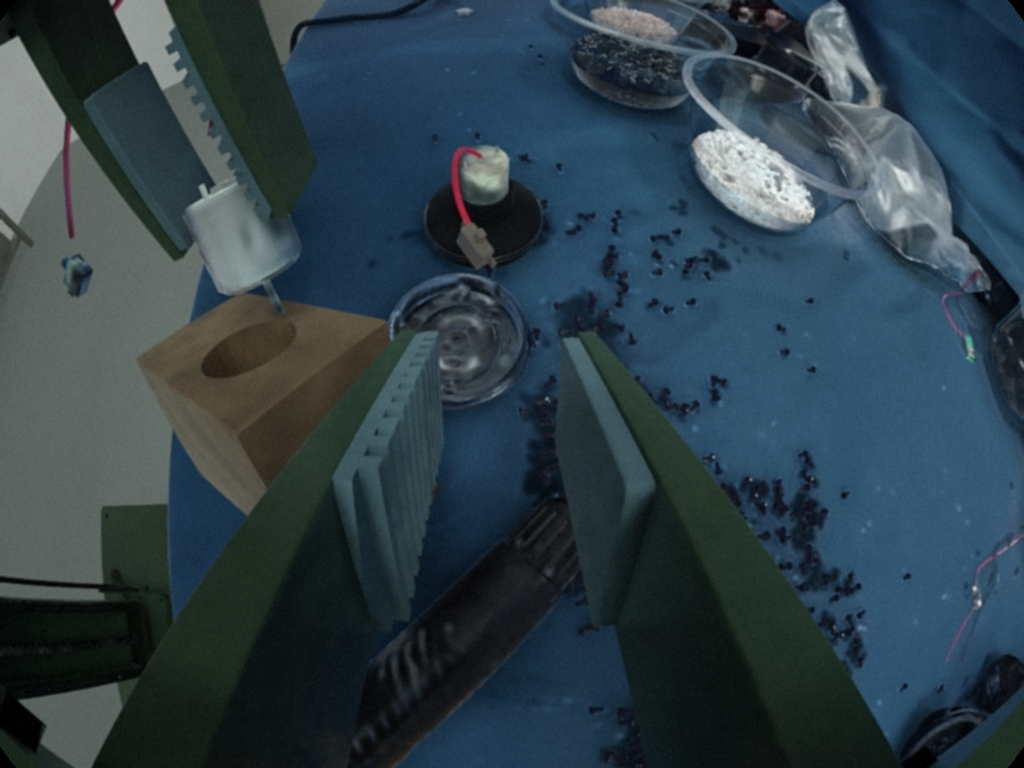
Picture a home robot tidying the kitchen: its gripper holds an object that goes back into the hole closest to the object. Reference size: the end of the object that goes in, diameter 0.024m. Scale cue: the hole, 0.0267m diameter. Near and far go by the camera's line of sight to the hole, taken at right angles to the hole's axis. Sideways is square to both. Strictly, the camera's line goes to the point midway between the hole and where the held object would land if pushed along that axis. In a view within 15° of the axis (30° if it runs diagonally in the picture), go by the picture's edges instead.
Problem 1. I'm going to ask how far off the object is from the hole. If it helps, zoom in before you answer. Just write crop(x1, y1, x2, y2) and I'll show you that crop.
crop(40, 0, 600, 560)
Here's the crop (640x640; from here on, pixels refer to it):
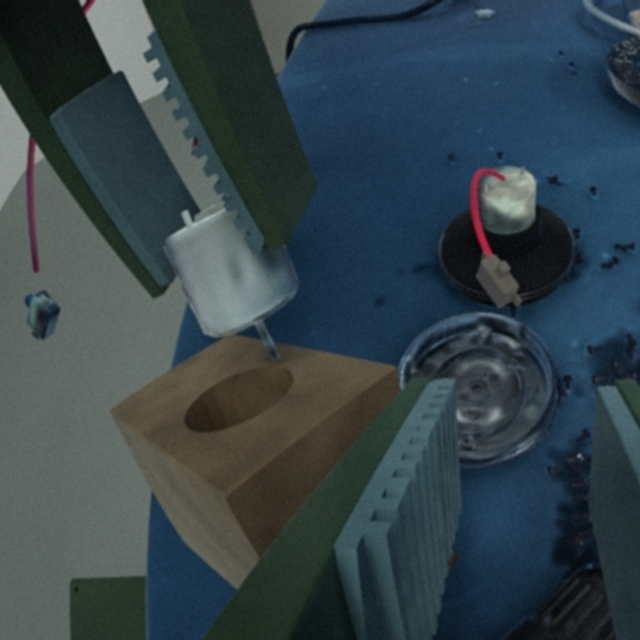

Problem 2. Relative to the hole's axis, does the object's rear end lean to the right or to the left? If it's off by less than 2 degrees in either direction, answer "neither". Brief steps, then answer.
Leading end at (276, 357)
50 mm back along its center line: (189, 154)
If it were straight, that would be at (222, 141)
The difference has a component of 35.0 px to the left
At about 4.87 px/mm, that's 35.0 / 4.87 = 7.2 mm
Its rear end leans asin(7.2 / 50) = 8° that way, so its leading end points to the right
=> left

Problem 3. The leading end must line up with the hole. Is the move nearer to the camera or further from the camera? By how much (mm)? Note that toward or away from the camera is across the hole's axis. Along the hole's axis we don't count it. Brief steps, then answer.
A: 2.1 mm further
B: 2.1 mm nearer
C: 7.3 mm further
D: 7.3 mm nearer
Leading end at (276, 357), hole at (237, 396)
Gap along the axis ≈ 2.1 mm
Pushed straight in, it lands at (278, 366)
Its miss has a component of 12.2 px further from the camera
Scale that way ≈ 1.66 px/mm
Offset = 12.2 / 1.66 = 7.3 mm
=> D
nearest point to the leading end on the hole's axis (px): (234, 387)
